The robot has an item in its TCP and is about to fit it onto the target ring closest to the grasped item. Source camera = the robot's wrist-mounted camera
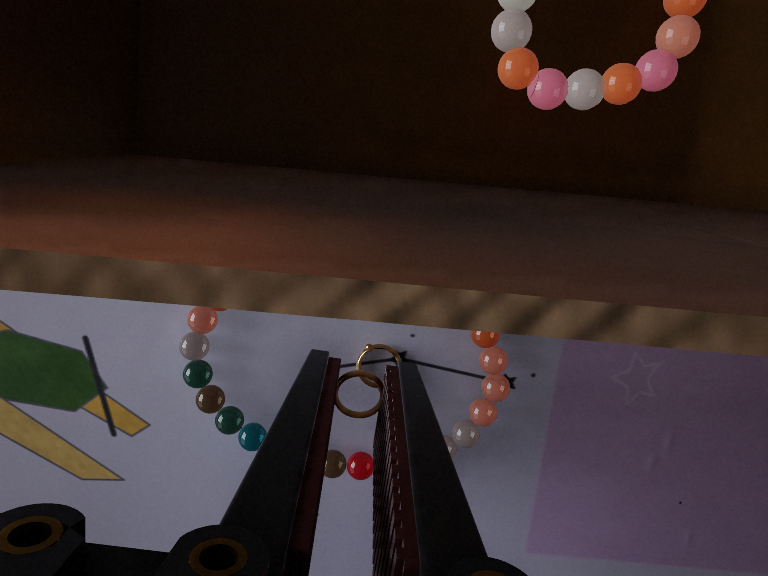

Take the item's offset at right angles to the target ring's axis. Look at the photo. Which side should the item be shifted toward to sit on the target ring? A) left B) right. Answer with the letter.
B
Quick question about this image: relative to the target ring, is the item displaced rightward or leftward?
It's displaced leftward.
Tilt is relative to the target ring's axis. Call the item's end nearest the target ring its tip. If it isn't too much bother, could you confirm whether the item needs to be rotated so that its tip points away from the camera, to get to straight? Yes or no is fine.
Yes
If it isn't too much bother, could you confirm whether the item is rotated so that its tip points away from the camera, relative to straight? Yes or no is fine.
No
